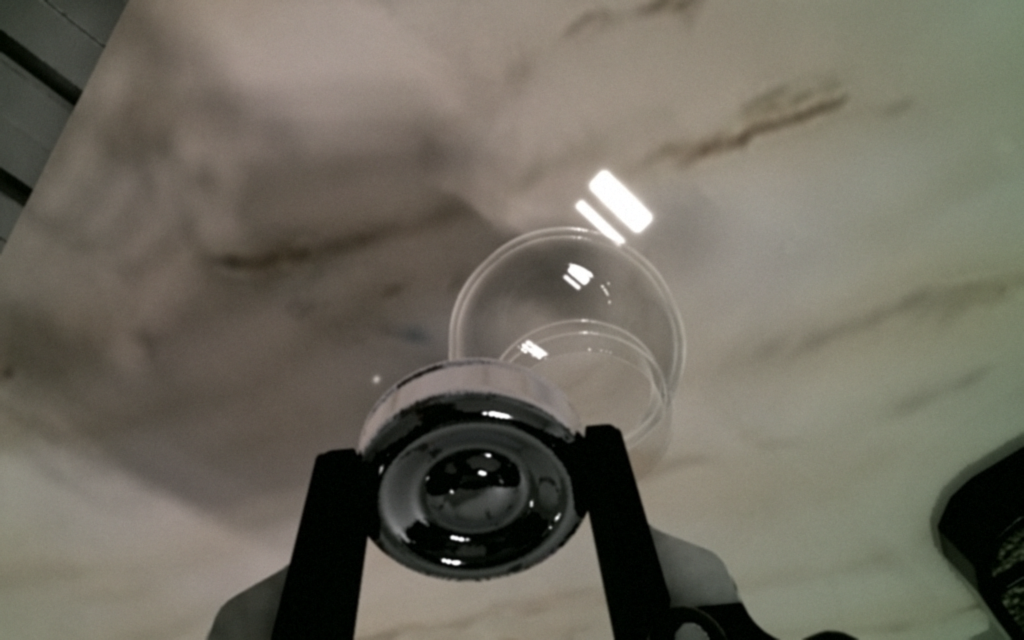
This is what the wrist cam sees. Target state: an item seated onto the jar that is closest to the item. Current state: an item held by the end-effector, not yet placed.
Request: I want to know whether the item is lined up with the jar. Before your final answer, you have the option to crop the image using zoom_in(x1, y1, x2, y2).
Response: zoom_in(200, 60, 780, 640)
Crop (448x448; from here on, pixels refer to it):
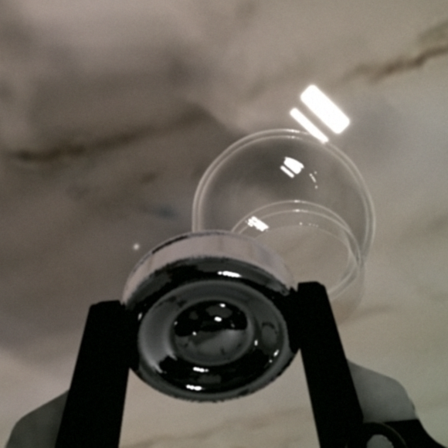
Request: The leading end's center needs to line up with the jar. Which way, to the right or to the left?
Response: right
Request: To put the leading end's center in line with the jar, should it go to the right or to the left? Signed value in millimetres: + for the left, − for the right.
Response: -26
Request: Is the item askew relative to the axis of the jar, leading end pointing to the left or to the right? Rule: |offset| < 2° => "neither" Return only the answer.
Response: left
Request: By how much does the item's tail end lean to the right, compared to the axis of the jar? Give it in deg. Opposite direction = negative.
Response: 4.3
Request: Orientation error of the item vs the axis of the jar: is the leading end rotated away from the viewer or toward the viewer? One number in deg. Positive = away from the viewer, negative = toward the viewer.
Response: -0.9
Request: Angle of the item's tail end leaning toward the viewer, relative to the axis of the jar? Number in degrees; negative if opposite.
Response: -0.9
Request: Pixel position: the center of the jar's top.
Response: [294, 285]
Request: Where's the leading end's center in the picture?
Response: [211, 305]
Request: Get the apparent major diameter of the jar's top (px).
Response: 146 px
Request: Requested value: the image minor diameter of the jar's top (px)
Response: 121 px
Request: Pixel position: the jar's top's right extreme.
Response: [368, 282]
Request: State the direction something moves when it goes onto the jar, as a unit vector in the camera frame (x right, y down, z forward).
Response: [0.00, -0.40, 0.92]
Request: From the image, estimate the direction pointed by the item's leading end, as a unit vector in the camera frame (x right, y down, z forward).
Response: [-0.08, -0.41, 0.91]
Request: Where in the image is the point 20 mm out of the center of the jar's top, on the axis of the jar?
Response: [302, 327]
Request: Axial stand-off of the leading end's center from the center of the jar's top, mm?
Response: 10 mm
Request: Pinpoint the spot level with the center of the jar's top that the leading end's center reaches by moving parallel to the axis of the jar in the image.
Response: [214, 286]
